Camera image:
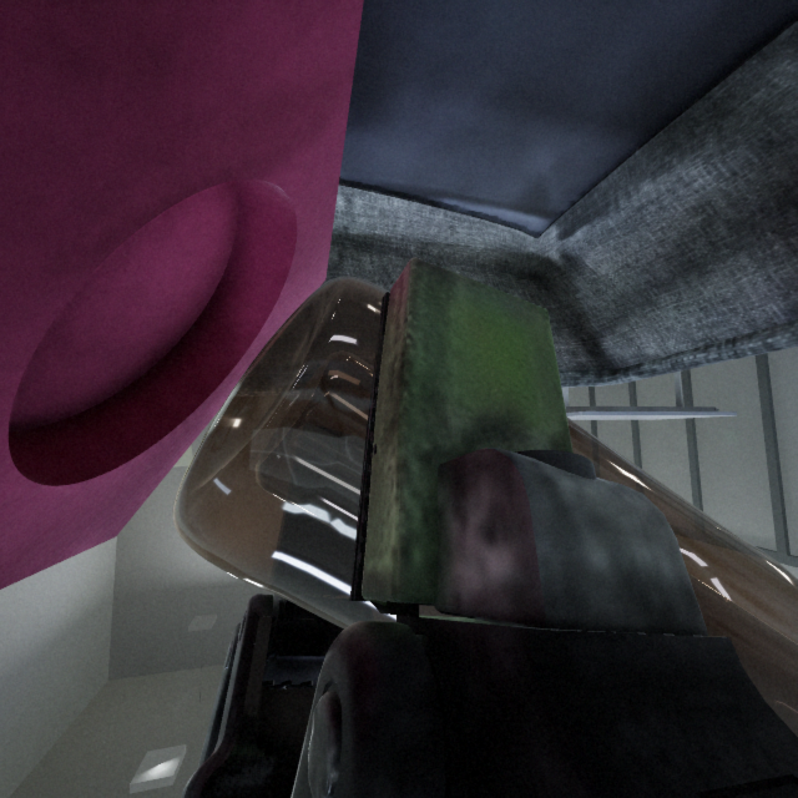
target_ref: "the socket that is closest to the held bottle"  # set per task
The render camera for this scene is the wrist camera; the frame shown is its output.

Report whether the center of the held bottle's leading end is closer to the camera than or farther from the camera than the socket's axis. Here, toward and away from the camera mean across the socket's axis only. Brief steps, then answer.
Leading end at (264, 390), socket at (195, 340)
Gap along the axis ≈ 12.8 mm
Pushed straight in, it lands at (199, 346)
Its miss has a component of 6.8 px farther from the camera
Scale that way ≈ 2.39 px/mm
Offset = 6.8 / 2.39 = 2.8 mm
=> Farther
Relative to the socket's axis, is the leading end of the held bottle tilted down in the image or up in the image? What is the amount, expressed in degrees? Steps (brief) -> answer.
Leading end at (264, 390)
50 mm back along its center line: (490, 528)
If it were straight, that would be at (485, 540)
The difference has a component of 12.9 px up in the image
At about 5.23 px/mm, that's 12.9 / 5.23 = 2.5 mm
Its back end leans asin(2.5 / 50) = 3° that way, so its leading end points down in the image
=> Down, 3°
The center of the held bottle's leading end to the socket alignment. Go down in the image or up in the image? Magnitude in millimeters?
Up, 0.5 mm
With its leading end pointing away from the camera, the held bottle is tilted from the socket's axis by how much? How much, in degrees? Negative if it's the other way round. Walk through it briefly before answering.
If it were straight, the held bottle would be seen about 80° from end-on
It's seen about 81° from end-on
Its back end leans 81 - 80 = 1° farther from the camera, so its leading end points closer to the camera
=> -1
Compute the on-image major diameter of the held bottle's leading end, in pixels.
296 px
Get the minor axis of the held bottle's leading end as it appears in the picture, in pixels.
51 px
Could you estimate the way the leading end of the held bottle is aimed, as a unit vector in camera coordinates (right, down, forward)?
[-0.83, -0.54, -0.16]
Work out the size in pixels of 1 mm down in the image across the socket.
6.3
